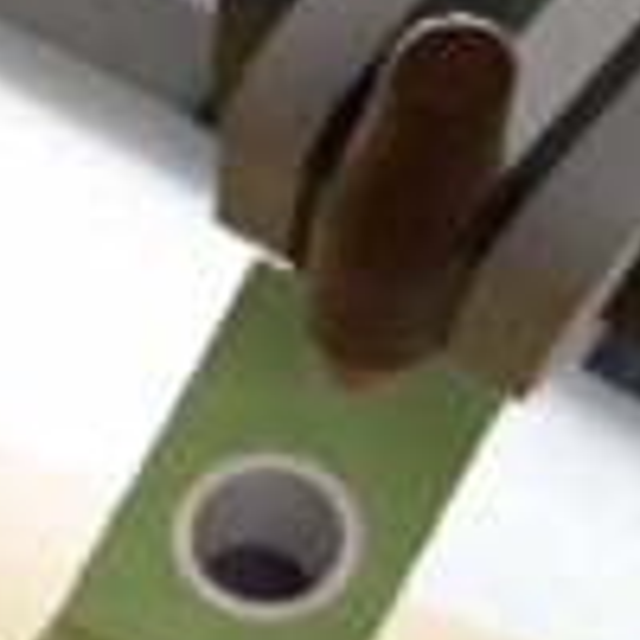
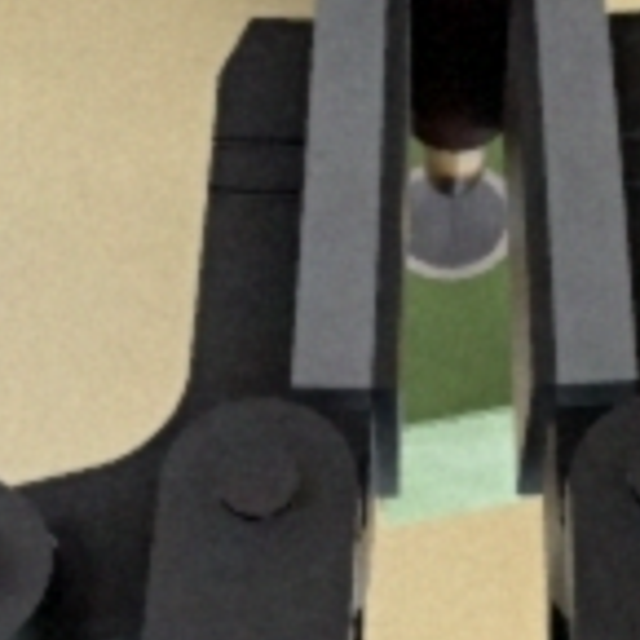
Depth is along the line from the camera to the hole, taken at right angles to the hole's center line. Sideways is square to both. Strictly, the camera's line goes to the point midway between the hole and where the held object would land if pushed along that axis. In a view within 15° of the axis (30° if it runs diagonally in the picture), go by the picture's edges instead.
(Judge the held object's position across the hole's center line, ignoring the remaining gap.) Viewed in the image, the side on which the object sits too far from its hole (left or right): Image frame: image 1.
Right
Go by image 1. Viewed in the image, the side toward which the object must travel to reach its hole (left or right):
Left
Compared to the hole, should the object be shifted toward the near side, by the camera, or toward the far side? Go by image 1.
Toward the near side, 7.2 mm.
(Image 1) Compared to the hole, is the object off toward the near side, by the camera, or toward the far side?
Toward the far side, 7.2 mm.
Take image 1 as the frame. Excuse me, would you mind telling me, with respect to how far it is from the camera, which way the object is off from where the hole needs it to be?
Too far from the camera
